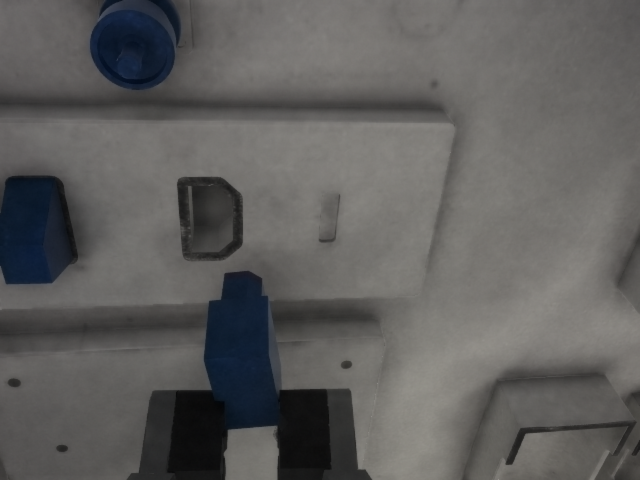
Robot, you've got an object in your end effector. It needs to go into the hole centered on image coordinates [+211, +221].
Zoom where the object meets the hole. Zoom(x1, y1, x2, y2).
zoom(120, 50, 470, 400)
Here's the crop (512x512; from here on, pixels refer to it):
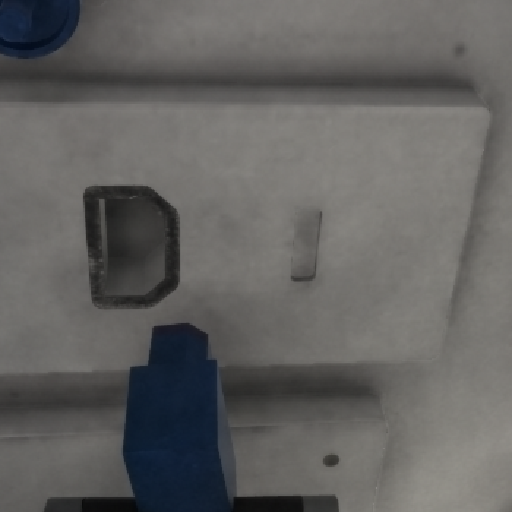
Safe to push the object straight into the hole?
Not yet. Tilt the object's back end 5° to the right, pivoting on its leading end. Shift the object 8.2 mm to the left and 13.3 mm nearer to the camera. Then slide it straight in.
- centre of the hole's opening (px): [133, 250]
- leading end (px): [188, 367]
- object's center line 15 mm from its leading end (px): [183, 437]
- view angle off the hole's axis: 34°
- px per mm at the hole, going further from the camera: 5.2
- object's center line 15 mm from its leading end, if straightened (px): [192, 436]
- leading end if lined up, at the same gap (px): [132, 300]
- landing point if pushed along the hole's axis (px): [185, 315]
